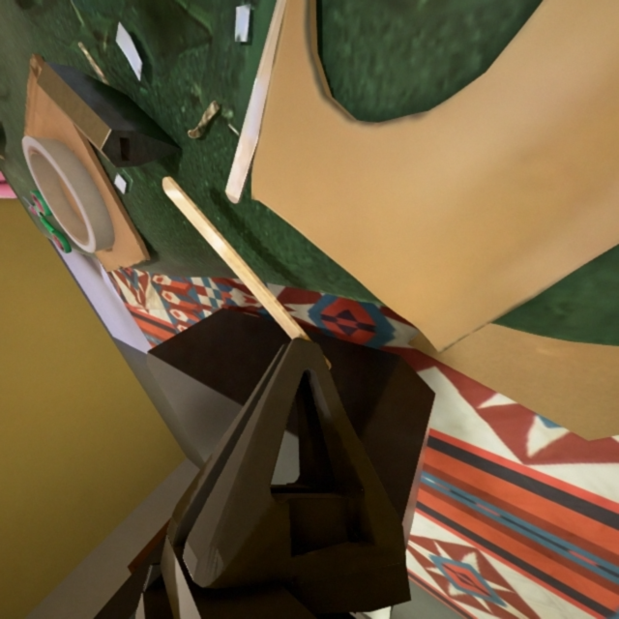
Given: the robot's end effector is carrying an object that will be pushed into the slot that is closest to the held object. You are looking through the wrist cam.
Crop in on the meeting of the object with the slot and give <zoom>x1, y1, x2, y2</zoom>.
<zoom>90, 90, 250, 250</zoom>
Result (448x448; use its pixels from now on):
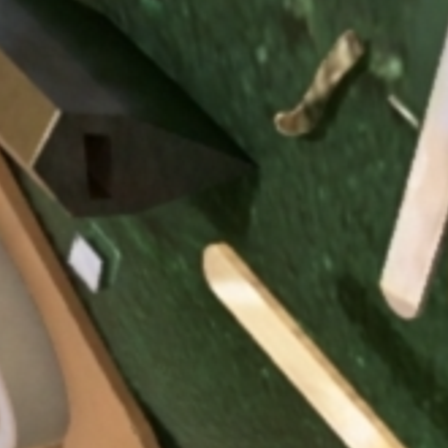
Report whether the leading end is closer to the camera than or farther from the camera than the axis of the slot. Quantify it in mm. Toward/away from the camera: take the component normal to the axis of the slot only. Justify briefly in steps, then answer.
Leading end at (209, 255), slot at (99, 167)
Gap along the axis ≈ 30.6 mm
Pushed straight in, it lands at (93, 137)
Its miss has a component of 27.6 px closer to the camera
Scale that way ≈ 6.22 px/mm
Offset = 27.6 / 6.22 = 4.4 mm
So: 4.4 mm closer
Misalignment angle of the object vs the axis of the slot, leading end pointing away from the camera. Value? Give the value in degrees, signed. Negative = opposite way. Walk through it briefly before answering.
If it were straight, the object would be seen about 47° from end-on
It's seen about 56° from end-on
Its back end leans 56 - 47 = 9° farther from the camera, so its leading end points closer to the camera
So: -9
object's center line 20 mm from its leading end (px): (289, 348)
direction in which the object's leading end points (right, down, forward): [-0.64, -0.76, -0.07]
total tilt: 9°
